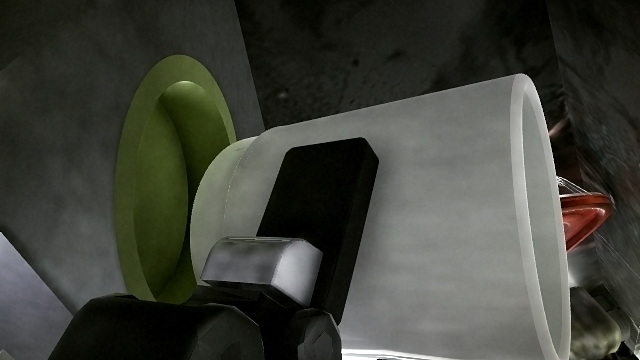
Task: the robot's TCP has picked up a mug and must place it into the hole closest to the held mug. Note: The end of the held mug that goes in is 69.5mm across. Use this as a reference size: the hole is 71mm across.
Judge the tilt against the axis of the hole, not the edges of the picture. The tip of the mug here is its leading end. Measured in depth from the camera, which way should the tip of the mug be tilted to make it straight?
Toward the camera

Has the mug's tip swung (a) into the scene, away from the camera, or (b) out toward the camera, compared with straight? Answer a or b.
a

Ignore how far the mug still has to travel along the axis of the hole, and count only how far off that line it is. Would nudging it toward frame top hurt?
No

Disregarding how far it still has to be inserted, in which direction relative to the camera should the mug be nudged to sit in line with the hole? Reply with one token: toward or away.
toward

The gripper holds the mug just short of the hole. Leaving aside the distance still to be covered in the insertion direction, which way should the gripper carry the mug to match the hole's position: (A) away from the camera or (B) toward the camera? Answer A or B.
B

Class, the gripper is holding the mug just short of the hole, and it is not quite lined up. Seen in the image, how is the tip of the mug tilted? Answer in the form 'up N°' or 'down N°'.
down 4°
